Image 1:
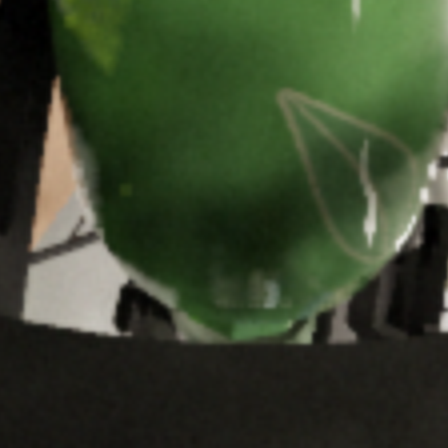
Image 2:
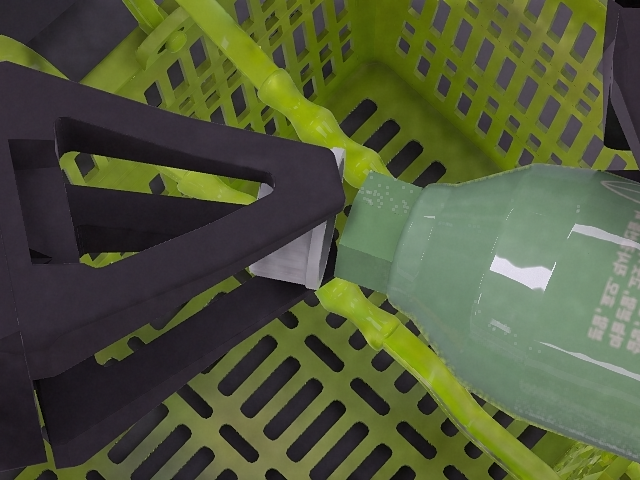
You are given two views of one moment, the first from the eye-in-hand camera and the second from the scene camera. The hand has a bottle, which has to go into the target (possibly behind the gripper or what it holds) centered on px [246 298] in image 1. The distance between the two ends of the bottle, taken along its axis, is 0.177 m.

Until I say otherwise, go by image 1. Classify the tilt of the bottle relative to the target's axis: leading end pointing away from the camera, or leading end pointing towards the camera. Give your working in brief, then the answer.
If it were straight, the bottle would be seen about 20° from end-on
It's seen about 29° from end-on
Its rear end leans 29 - 20 = 9° away from the camera, so its leading end points towards the camera
=> towards

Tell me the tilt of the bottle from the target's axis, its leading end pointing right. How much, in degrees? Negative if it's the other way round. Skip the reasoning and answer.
-7
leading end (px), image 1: (245, 290)
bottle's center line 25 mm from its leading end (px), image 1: (248, 232)
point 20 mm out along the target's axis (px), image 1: (238, 269)
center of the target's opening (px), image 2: (330, 219)
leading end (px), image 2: (355, 224)
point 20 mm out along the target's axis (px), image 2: (418, 236)
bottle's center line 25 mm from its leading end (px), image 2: (460, 260)
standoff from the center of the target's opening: 5.8 mm
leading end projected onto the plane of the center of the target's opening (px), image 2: (330, 219)
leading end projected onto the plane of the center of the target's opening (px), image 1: (247, 298)
